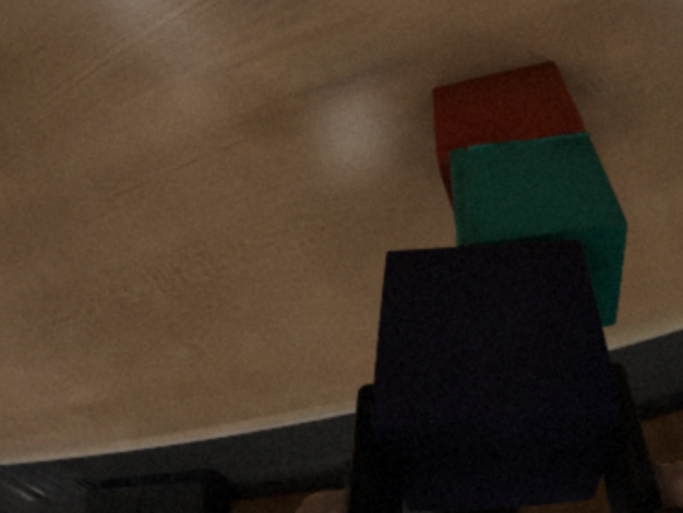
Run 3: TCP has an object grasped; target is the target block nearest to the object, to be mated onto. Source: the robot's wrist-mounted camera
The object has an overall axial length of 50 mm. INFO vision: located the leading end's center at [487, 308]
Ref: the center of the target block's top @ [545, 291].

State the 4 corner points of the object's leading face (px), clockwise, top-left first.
[386, 249], [581, 237], [569, 353], [412, 363]
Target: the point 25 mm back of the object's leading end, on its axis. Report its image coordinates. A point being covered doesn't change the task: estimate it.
[492, 382]
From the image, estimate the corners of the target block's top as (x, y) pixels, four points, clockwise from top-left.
[456, 246], [629, 222], [617, 326], [474, 348]
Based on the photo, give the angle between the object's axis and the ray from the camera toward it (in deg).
49
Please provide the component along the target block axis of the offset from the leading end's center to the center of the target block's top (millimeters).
4.0
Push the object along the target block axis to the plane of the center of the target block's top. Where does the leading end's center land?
[486, 297]
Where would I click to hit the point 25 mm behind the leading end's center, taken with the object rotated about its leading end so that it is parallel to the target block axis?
[498, 382]
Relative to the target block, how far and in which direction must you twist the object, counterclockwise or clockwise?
Twist it 3° counterclockwise.
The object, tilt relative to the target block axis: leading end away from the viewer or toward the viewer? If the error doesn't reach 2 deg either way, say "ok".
ok
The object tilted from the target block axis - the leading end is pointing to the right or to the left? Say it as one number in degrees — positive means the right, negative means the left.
3
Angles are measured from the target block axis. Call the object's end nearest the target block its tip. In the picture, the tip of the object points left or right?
right
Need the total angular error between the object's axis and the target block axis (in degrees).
3
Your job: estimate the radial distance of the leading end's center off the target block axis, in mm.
17.1
